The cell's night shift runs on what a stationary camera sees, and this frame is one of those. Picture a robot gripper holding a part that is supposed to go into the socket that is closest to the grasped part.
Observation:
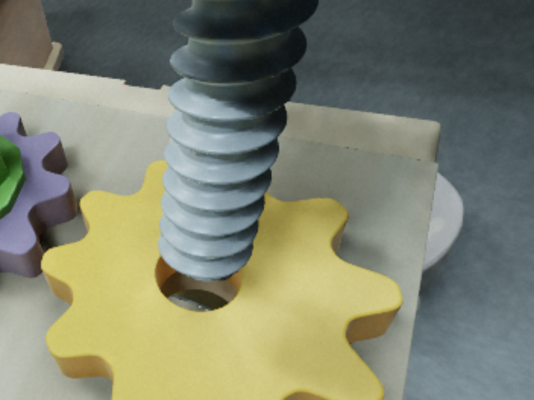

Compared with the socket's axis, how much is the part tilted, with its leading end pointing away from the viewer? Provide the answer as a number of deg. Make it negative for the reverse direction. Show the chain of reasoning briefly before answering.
Leading end at (199, 253)
30 mm back along its center line: (230, 56)
If it were straight, that would be at (194, 77)
The difference has a component of 21.0 px away from the viewer
At about 6.1 px/mm, that's 21.0 / 6.1 = 3.4 mm
Its rear end leans asin(3.4 / 30) = 7° that way, so its leading end points toward the viewer
Answer: -7
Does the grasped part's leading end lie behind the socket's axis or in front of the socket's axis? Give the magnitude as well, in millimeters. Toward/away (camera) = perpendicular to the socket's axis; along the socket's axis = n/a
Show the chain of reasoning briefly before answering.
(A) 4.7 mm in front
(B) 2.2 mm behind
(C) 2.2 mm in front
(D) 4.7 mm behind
Leading end at (199, 253), socket at (197, 273)
Gap along the axis ≈ 13.0 mm
Pushed straight in, it lands at (201, 299)
Its miss has a component of 25.7 px toward the viewer
Scale that way ≈ 5.52 px/mm
Offset = 25.7 / 5.52 = 4.7 mm
Answer: A
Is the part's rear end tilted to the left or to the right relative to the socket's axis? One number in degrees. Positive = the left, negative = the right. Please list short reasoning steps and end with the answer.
Leading end at (199, 253)
30 mm back along its center line: (230, 56)
If it were straight, that would be at (194, 77)
The difference has a component of 37.9 px to the right
At about 11.19 px/mm, that's 37.9 / 11.19 = 3.4 mm
Its rear end leans asin(3.4 / 30) = 7° that way, so its leading end points to the left
Answer: -7
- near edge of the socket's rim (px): (198, 311)
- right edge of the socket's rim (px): (241, 275)
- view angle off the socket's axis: 31°
